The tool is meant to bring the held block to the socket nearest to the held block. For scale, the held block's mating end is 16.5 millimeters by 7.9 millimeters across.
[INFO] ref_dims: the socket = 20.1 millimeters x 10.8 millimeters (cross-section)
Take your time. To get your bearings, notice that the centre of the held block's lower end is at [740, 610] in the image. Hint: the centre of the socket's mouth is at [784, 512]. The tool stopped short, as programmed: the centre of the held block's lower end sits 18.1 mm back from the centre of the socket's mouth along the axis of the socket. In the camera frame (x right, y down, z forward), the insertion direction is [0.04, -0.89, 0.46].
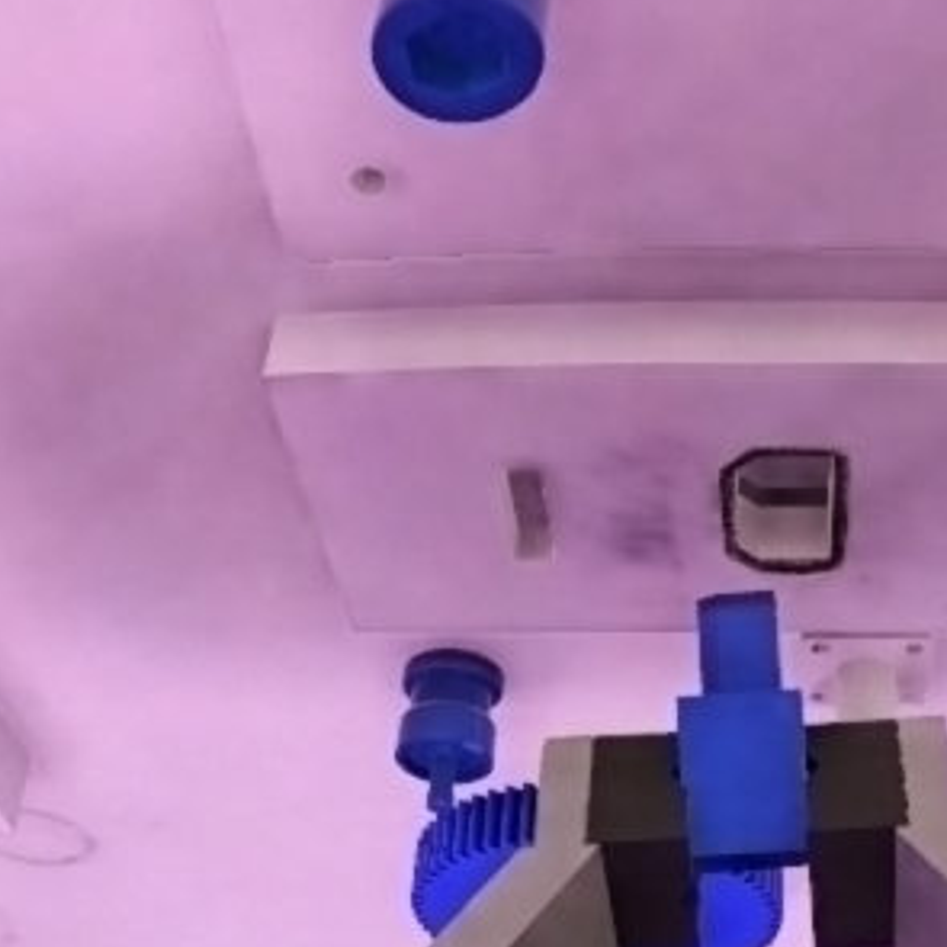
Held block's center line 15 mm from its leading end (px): [748, 754]
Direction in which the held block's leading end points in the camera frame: [-0.04, -0.99, 0.12]
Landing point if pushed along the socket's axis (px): [741, 473]
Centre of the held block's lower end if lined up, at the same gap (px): [785, 648]
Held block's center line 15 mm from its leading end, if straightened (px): [738, 737]

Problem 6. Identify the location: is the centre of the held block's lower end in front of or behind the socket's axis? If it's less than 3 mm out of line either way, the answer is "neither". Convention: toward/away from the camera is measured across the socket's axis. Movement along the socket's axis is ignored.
In front

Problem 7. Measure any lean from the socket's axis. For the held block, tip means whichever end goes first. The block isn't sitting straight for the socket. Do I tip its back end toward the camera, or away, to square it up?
Toward

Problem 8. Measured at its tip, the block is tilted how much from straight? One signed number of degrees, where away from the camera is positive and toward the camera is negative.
-20°

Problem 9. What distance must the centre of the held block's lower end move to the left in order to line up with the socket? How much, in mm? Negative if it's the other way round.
-5

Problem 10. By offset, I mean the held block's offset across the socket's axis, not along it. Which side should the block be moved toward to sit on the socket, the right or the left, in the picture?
right

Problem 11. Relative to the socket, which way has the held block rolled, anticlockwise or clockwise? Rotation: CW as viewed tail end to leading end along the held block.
Anticlockwise

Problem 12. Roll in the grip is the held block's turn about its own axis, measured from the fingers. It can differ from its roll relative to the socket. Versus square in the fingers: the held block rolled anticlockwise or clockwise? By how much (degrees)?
2° anticlockwise

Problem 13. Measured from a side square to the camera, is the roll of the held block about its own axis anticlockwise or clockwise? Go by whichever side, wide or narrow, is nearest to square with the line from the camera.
Anticlockwise

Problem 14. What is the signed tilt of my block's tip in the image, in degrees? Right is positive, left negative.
-4°

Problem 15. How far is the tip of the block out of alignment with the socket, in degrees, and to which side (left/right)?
4 degrees, left
